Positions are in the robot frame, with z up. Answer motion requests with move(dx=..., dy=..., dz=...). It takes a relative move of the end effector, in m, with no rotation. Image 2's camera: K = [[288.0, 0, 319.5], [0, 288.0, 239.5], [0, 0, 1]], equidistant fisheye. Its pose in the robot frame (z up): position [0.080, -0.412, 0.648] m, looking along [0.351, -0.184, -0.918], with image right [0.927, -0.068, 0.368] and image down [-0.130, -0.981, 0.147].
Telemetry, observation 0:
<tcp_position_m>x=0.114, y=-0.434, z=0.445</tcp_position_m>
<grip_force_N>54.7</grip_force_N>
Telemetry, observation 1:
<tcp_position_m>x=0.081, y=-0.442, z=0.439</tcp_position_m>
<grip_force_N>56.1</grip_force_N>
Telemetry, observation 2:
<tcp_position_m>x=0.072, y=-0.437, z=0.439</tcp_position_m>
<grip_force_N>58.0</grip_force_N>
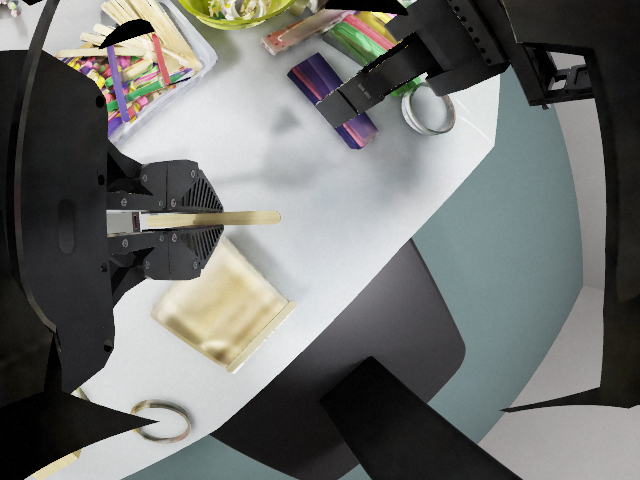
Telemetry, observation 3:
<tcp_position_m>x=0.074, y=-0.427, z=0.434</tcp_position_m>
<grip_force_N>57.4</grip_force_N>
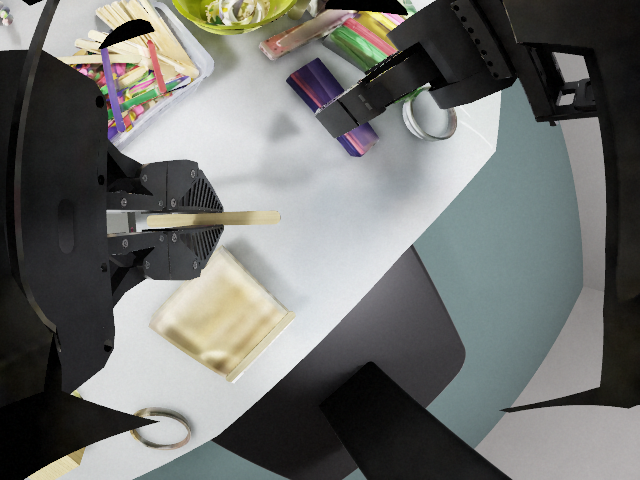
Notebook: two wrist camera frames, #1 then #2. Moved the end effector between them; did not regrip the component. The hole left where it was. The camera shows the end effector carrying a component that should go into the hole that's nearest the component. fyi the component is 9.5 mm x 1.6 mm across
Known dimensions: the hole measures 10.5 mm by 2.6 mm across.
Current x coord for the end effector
0.074

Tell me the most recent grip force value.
57.4 N
